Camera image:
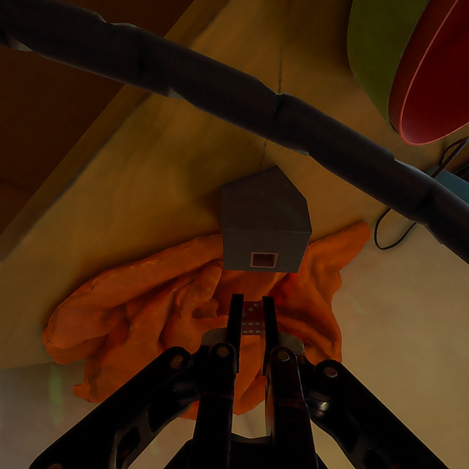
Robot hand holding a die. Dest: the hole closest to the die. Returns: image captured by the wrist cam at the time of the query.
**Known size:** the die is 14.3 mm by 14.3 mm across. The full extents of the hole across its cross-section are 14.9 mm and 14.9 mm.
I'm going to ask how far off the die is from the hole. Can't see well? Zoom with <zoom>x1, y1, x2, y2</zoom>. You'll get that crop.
<zoom>180, 220, 320, 360</zoom>
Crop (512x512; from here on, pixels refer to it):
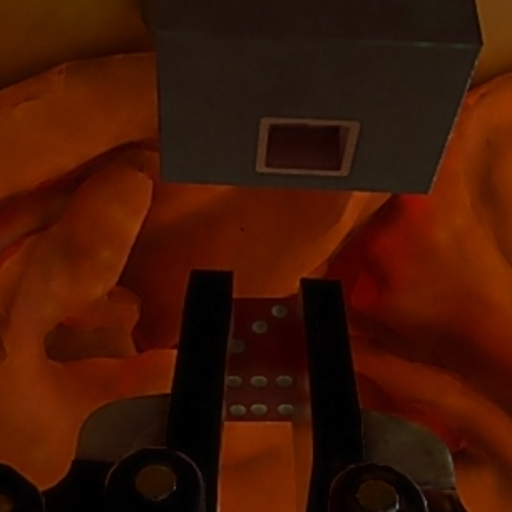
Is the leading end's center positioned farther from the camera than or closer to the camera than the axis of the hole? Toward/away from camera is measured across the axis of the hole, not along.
Farther
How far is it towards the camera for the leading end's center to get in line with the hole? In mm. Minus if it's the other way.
3
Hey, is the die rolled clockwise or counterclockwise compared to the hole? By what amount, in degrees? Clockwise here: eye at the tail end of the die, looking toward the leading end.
Counterclockwise, 6°
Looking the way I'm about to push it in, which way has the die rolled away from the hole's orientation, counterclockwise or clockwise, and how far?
Counterclockwise, 6°.
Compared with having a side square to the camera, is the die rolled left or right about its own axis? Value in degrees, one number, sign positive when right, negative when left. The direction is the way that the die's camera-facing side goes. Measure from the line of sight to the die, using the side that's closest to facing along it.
-3
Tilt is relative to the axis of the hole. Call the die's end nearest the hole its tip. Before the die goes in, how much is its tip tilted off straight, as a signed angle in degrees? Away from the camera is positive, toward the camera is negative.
+15°
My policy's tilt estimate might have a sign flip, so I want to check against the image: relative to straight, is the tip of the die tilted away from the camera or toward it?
The tip is tilted away from the camera.
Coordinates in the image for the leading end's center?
(260, 324)
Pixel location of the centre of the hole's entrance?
(306, 147)
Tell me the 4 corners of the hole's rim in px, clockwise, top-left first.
(269, 122), (350, 126), (340, 171), (264, 167)
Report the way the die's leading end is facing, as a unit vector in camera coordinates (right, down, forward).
[0.06, -0.57, 0.82]
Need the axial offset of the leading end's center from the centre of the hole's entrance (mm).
34 mm
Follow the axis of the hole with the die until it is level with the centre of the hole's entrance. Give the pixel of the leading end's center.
(261, 155)
